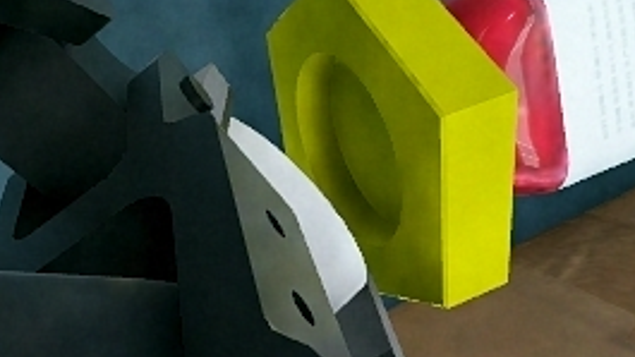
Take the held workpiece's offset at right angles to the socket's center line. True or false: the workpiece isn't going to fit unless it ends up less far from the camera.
False
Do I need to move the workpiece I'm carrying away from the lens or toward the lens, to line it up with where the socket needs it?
I need to move it away from the lens.
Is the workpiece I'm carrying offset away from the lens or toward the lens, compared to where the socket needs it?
It's offset toward the lens.
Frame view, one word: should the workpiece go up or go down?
up
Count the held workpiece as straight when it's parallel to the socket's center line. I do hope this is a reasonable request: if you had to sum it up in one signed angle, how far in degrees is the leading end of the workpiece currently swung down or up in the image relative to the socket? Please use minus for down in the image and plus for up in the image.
+21°
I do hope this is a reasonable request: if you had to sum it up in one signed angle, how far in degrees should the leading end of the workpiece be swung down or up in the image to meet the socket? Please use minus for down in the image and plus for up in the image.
-21°
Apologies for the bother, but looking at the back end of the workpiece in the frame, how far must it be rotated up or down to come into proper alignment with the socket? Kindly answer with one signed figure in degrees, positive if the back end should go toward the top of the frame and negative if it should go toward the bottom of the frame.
+21°
